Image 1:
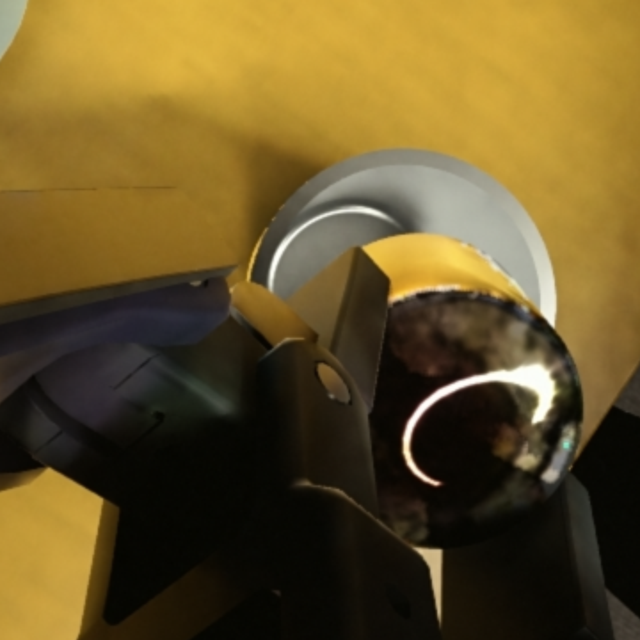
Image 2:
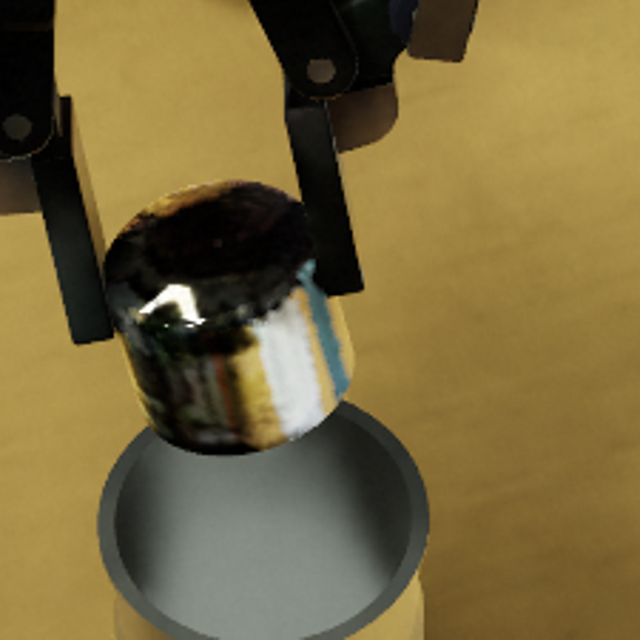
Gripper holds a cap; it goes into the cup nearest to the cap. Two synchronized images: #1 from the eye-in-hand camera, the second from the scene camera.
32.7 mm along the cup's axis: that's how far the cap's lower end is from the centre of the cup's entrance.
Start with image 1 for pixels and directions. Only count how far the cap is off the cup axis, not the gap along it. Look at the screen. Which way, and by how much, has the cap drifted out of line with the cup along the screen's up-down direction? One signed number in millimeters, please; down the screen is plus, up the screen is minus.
+5 mm
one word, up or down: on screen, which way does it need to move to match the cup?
up
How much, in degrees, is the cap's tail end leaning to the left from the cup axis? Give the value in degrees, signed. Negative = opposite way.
2
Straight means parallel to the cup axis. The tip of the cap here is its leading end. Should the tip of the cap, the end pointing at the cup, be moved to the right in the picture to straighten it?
No
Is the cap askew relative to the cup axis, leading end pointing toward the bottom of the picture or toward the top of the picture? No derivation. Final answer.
up
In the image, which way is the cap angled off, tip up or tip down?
Tip up
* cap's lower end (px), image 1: [414, 349]
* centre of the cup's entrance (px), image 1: [404, 305]
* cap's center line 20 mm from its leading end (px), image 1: [434, 399]
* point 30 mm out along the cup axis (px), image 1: [436, 315]
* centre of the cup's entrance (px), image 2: [263, 521]
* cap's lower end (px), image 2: [247, 380]
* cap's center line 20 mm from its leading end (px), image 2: [220, 294]
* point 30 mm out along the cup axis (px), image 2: [257, 419]
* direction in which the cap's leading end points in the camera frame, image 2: [0.22, 0.77, 0.60]
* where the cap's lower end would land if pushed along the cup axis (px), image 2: [254, 492]
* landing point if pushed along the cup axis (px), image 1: [383, 333]
